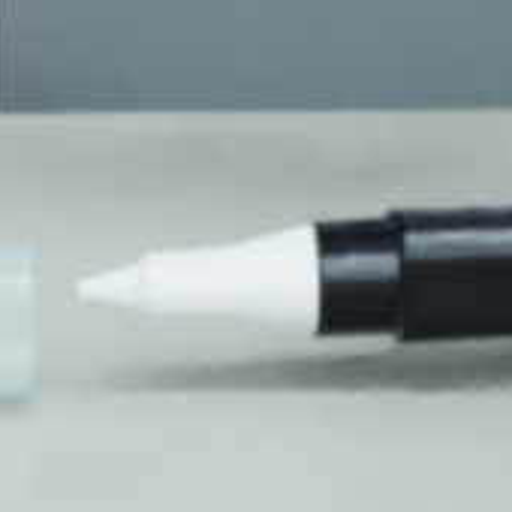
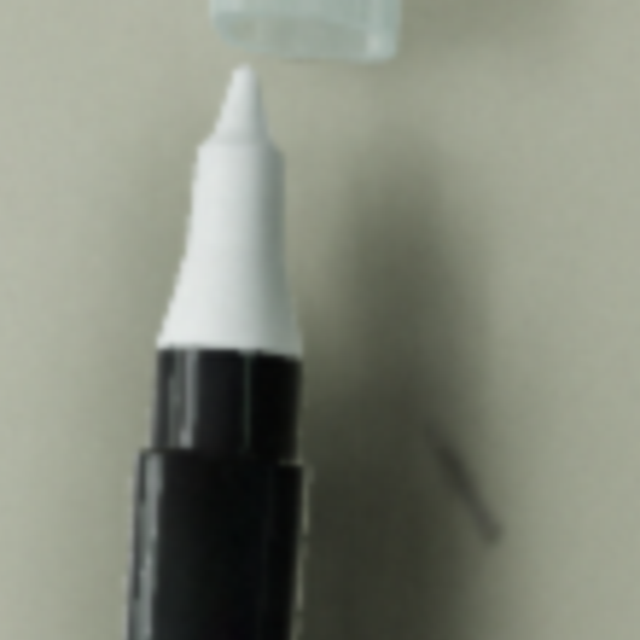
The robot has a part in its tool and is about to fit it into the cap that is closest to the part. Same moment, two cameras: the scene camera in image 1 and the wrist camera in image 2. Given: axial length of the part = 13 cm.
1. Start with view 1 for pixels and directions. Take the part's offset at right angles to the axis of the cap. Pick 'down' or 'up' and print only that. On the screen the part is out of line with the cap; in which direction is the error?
up
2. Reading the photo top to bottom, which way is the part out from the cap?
Toward the top
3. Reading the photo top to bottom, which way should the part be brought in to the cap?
Toward the bottom
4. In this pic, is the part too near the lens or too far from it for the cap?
Too near
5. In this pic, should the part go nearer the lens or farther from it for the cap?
Farther
